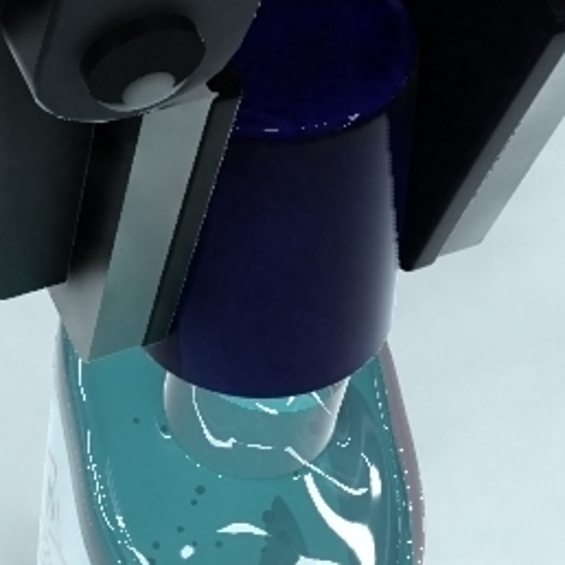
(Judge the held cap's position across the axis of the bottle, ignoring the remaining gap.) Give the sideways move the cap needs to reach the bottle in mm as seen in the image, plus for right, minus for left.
+1 mm
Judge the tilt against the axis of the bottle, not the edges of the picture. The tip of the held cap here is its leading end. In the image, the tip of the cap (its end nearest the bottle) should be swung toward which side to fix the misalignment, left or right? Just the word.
left
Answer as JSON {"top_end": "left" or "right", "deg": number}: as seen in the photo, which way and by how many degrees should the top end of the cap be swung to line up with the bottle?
{"top_end": "right", "deg": 10}
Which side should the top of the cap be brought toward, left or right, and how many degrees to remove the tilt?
Right, 10°
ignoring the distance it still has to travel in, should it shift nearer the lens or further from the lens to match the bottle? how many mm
nearer the lens, 2 mm
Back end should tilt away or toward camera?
toward
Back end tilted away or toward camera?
away
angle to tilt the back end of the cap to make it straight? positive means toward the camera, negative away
+8°
